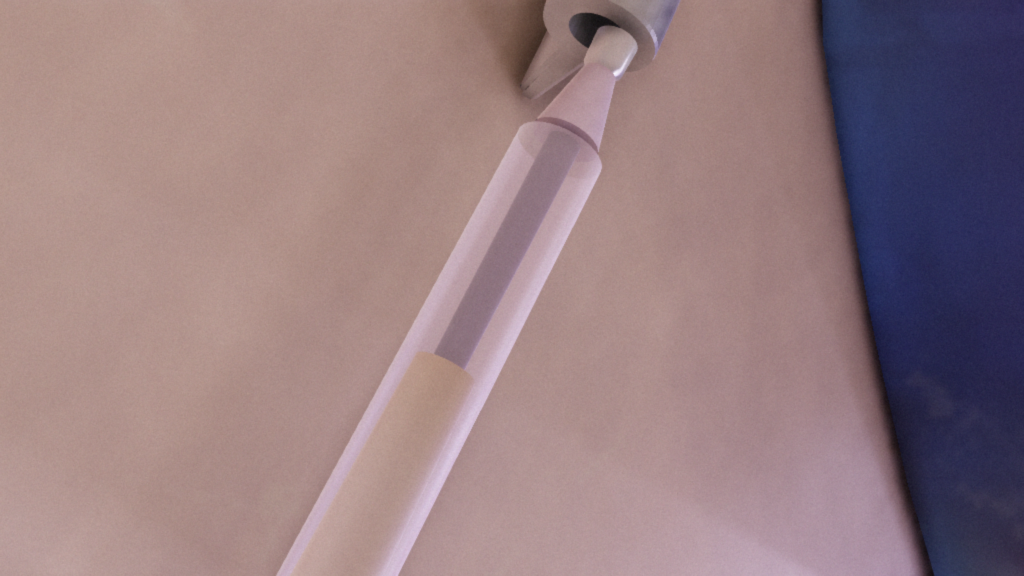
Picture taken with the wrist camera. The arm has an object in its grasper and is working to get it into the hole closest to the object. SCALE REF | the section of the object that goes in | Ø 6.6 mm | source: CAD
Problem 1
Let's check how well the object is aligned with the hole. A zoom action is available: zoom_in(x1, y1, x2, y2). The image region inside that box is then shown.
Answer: zoom_in(480, 0, 790, 310)
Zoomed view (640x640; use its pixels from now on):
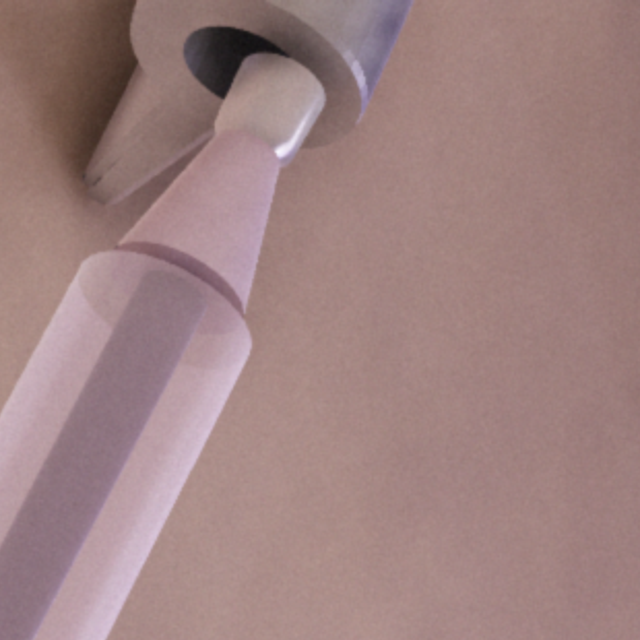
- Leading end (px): (282, 85)
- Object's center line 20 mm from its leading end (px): (133, 370)
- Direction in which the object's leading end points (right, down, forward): [0.43, -0.83, 0.35]
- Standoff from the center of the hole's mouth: 1 mm
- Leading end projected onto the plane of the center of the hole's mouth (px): (289, 69)
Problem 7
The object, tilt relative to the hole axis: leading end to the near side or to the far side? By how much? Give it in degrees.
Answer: 1° to the far side
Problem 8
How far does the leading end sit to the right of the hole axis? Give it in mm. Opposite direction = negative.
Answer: 2
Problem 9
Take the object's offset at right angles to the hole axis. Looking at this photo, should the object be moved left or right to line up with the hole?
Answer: It should be moved left.
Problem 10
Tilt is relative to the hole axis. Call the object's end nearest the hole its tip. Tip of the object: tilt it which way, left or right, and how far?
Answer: 2° to the left
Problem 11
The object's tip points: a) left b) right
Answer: b
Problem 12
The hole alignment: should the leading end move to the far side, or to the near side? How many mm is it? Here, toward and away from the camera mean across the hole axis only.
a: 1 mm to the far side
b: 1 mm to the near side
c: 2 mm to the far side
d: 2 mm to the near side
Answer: c
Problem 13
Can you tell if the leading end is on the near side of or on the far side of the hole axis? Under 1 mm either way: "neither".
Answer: Near side
